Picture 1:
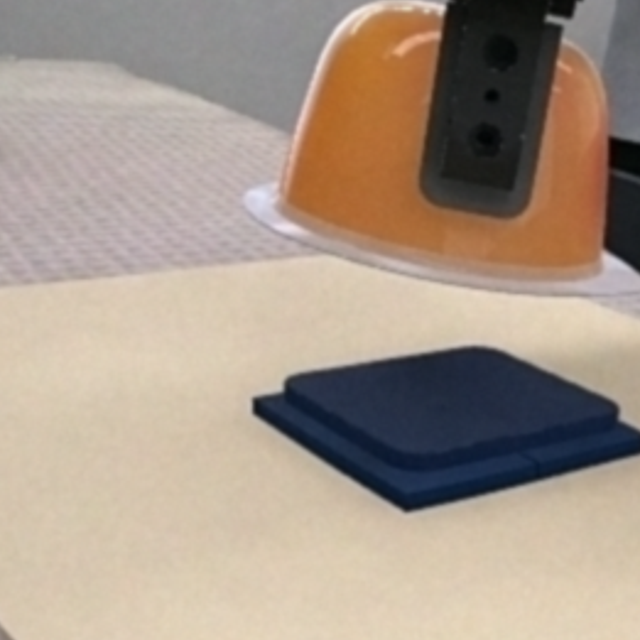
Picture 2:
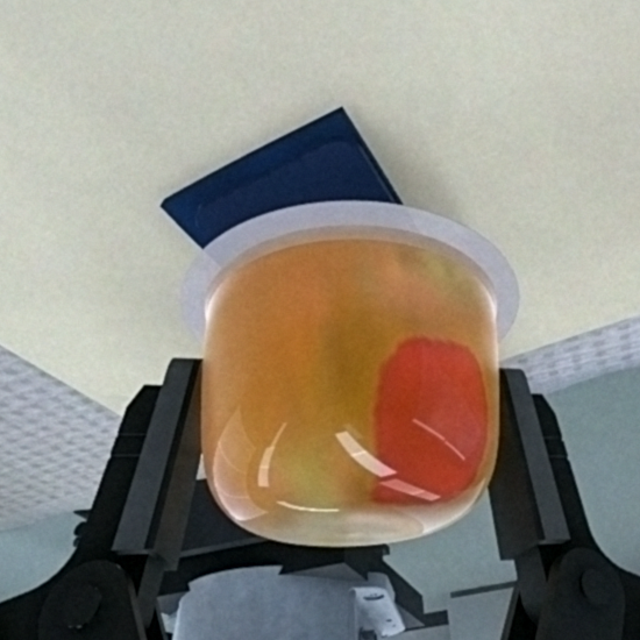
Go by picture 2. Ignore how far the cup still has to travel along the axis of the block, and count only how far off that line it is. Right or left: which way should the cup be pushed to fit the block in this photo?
It should be pushed to the left.
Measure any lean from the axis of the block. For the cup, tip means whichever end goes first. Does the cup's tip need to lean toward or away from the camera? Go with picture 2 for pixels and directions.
It needs to lean away from the camera.
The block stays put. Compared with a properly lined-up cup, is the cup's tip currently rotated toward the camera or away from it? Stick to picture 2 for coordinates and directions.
The tip is rotated 8° toward the camera.
